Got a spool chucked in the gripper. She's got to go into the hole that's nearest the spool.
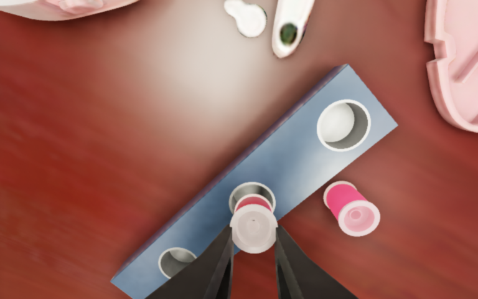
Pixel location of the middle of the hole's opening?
[252, 203]
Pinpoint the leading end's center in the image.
[253, 212]
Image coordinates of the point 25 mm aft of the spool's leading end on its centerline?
[253, 227]
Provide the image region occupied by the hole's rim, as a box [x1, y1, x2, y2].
[231, 184, 273, 221]
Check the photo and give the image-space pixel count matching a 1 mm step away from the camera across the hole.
1.5
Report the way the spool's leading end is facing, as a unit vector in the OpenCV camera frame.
[0.06, 0.01, 1.00]
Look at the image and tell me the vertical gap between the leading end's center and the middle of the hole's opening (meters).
0.006 m
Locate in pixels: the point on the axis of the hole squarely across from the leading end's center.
[252, 208]
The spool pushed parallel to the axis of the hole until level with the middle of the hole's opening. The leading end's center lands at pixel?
[253, 207]
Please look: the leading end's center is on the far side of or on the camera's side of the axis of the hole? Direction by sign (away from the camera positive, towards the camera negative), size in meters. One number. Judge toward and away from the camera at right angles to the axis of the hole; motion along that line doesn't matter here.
+0.003
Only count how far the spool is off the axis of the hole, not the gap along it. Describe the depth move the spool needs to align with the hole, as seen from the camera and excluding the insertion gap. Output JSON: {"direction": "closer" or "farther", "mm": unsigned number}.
{"direction": "closer", "mm": 3}
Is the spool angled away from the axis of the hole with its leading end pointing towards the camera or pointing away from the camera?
away
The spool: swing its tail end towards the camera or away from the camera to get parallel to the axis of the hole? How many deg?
away, 16.5°
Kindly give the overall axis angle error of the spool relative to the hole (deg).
16.5°
